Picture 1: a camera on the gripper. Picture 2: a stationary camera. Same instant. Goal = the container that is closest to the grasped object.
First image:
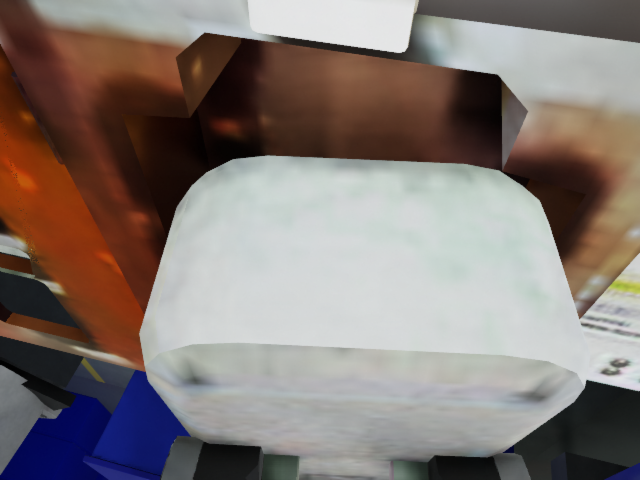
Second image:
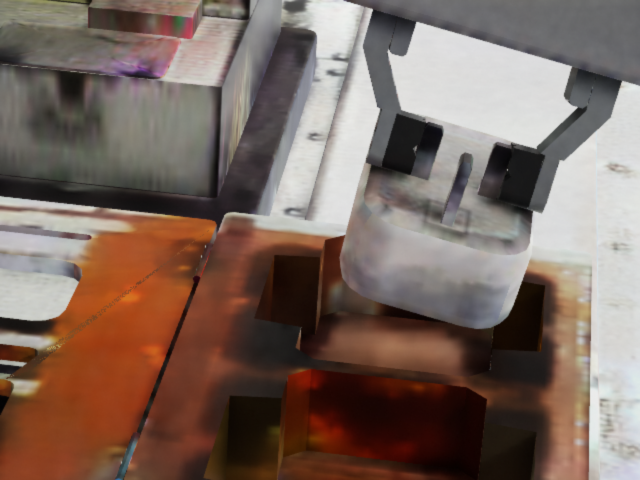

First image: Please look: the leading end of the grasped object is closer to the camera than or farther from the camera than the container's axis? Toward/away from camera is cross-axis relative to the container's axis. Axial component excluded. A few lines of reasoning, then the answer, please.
The first image: leading end at [348, 291], container at [335, 225]
The second image: leading end at [428, 256], container at [404, 301]
Let g be the gap along the axis, d the offset away from the first image's camera, and s the offset to the right in the first image
s ≈ 6.4 mm
In the first image it looks 12.2 mm out along the axis: 0.76 g + 0.65 d - 0.03 s = 12.2
In the second image it looks 15.4 mm out along the axis: 0.87 g - 0.48 d - 0.07 s = 15.4
Solving: g = 17.5 mm, d = -1.4 mm
Final answer: closer

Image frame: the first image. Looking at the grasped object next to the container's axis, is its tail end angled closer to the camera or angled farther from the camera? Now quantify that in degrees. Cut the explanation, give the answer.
1 degree farther

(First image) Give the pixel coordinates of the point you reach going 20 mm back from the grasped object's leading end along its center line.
[347, 388]

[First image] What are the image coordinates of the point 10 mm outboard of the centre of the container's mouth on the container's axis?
[325, 259]

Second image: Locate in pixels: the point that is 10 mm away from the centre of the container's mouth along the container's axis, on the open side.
[406, 274]

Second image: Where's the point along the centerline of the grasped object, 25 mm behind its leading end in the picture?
[449, 191]

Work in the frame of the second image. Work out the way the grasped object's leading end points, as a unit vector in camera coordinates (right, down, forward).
[-0.24, 0.82, 0.51]

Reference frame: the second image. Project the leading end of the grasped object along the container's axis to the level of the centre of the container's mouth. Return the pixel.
[424, 302]

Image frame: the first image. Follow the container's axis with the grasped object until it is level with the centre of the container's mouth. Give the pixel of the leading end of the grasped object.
[363, 228]
